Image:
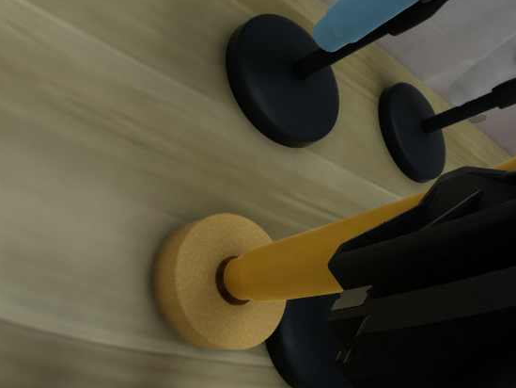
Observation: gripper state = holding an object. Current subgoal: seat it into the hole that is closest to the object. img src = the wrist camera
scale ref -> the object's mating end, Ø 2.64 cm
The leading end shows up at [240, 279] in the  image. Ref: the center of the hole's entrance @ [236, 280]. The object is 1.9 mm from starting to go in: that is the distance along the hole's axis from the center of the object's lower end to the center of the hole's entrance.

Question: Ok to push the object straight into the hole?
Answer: No. Move the object 2 mm towards the camera. Then guide it straight in.
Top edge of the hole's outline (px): [231, 256]
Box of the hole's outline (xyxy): [215, 255, 255, 305]
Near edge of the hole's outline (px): [215, 284]
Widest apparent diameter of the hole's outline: 50 px
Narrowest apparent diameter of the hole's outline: 40 px
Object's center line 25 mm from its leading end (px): [268, 273]
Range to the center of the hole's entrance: 27.5 cm
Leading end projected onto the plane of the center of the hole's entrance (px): [238, 279]
